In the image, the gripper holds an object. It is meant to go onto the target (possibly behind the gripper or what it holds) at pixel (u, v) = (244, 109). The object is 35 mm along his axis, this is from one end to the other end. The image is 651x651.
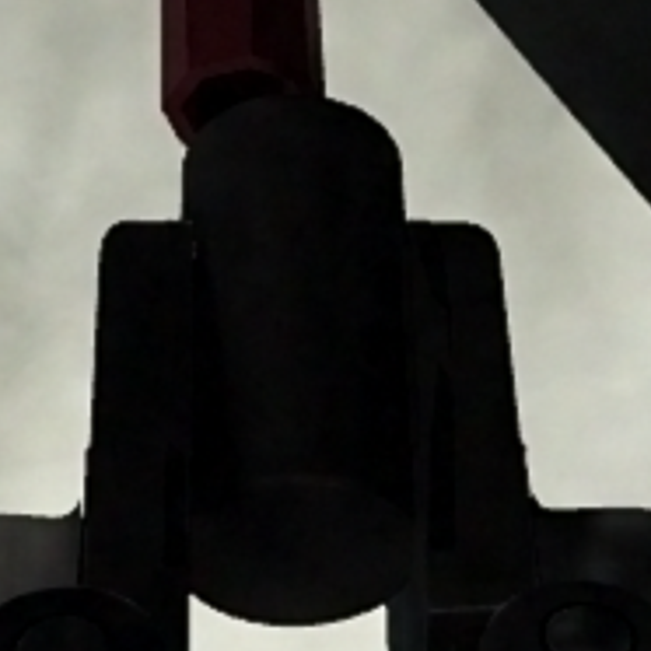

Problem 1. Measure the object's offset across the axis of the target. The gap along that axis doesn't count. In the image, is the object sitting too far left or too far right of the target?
Right
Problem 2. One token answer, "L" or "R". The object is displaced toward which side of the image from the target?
R
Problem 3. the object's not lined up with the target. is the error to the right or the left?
to the right
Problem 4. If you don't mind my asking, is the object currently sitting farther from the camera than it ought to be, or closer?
farther
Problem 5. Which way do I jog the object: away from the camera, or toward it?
toward
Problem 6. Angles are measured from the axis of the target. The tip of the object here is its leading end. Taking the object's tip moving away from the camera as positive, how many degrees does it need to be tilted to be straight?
-6°
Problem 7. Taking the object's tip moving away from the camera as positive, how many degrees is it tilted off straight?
6°
